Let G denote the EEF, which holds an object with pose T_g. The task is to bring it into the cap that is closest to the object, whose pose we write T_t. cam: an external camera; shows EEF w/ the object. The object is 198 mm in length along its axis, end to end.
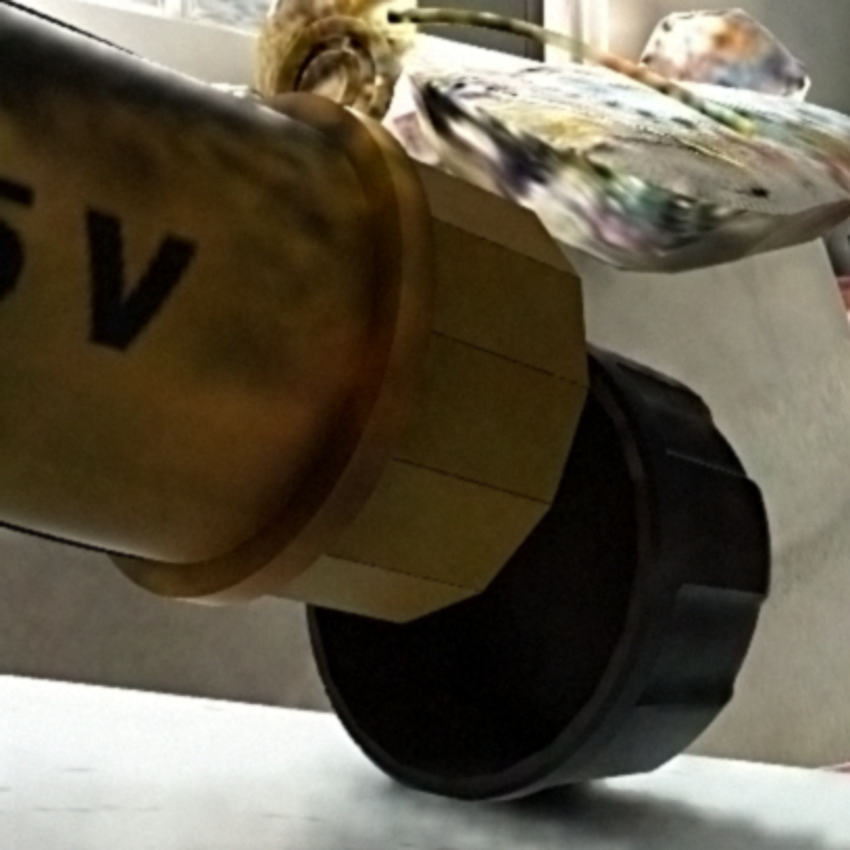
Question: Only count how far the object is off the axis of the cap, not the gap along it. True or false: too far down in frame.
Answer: False
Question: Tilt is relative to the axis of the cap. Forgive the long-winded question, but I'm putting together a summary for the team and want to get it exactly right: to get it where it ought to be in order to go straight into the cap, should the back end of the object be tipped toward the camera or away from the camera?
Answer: Toward
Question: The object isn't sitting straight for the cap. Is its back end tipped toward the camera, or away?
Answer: Away
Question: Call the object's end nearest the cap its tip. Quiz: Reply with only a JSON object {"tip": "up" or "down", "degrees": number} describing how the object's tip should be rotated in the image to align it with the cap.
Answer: {"tip": "up", "degrees": 5}
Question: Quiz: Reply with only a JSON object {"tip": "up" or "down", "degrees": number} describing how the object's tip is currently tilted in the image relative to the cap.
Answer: {"tip": "down", "degrees": 5}
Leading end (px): (433, 405)
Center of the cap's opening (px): (466, 555)
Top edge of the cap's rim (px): (505, 338)
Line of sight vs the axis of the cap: 44°
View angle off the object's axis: 52°
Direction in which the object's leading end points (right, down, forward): [0.63, 0.23, 0.75]
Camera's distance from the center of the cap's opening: 22.3 cm
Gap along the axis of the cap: 7.7 mm
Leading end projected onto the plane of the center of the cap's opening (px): (484, 416)
